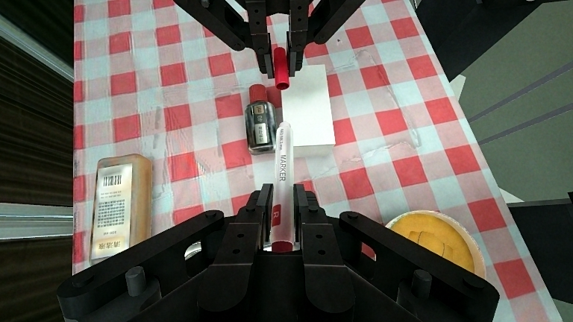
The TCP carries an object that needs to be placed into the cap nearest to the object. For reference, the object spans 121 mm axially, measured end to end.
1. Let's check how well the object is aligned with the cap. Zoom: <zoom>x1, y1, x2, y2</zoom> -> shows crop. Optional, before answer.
<zoom>210, 60, 320, 170</zoom>
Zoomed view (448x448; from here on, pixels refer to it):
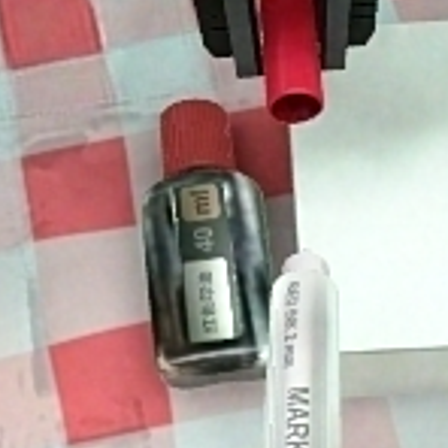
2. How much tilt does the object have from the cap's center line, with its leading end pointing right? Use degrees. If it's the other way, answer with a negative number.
4
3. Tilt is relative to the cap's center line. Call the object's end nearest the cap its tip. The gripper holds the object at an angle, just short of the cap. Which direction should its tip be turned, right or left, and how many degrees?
Left, 4 degrees
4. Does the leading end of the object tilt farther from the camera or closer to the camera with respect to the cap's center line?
Farther
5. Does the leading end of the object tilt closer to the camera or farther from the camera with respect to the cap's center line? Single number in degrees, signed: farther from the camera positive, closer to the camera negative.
26
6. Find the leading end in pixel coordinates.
(306, 250)
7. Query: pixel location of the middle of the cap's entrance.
(295, 108)
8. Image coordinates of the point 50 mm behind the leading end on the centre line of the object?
(302, 418)
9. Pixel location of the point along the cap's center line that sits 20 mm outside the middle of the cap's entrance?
(302, 184)
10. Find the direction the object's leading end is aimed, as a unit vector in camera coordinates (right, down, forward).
[0.01, -0.76, 0.65]
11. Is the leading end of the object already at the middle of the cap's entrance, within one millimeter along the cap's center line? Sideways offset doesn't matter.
No
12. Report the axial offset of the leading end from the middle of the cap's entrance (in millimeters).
36.8 mm
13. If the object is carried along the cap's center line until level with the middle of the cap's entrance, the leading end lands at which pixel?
(293, 108)
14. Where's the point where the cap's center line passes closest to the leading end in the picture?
(308, 250)
